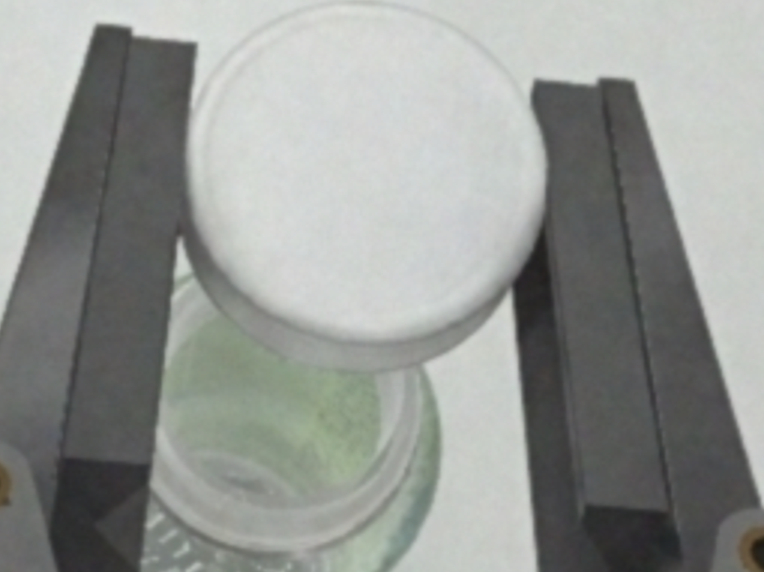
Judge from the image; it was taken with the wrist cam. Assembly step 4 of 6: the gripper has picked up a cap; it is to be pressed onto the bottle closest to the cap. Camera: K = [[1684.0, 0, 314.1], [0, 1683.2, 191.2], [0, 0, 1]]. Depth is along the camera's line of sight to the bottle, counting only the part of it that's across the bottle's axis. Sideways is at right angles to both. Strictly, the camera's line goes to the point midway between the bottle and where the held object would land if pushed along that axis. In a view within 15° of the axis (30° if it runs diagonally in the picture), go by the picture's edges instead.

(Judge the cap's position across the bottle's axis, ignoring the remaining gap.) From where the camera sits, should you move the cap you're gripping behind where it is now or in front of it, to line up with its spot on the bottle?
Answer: In front
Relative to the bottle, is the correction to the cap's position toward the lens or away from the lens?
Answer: Toward the lens
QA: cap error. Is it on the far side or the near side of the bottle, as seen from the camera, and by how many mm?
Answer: Far side, 12.7 mm
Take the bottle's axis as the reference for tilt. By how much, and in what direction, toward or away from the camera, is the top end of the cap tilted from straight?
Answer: 2.8° toward the camera
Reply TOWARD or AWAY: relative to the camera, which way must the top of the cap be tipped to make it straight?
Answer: AWAY
